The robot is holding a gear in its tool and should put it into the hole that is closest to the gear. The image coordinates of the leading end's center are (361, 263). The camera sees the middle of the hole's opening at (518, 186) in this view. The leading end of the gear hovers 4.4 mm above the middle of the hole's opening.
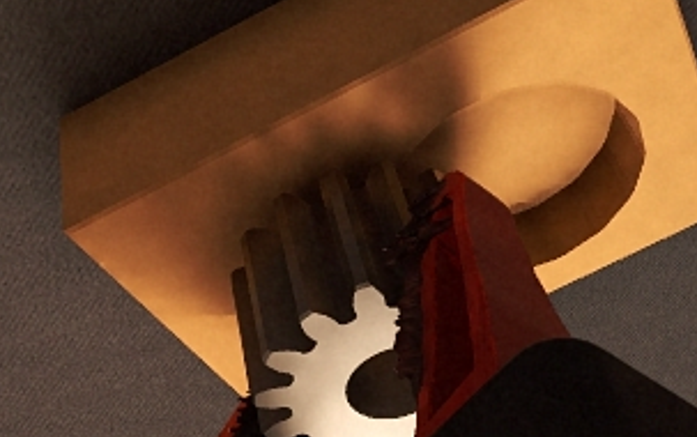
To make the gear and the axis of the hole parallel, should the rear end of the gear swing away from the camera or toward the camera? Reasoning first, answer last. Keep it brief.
Leading end at (361, 263)
20 mm back along its center line: (389, 354)
If it were straight, that would be at (390, 361)
The difference has a component of 6.8 px toward the camera
At about 4.0 px/mm, that's 6.8 / 4.0 = 1.7 mm
Its rear end leans asin(1.7 / 20) = 5° that way, so its leading end points away from the camera
=> away

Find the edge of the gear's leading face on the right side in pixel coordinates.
(484, 216)

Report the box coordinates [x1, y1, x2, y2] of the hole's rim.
[390, 81, 645, 276]

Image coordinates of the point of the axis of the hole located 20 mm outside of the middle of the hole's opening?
(560, 277)

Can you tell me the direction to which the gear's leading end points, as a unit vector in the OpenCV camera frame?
[-0.21, -0.59, 0.78]

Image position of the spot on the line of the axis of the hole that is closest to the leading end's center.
(527, 205)

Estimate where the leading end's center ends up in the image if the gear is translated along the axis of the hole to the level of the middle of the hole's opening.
(356, 243)

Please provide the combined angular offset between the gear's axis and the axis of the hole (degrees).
5 degrees
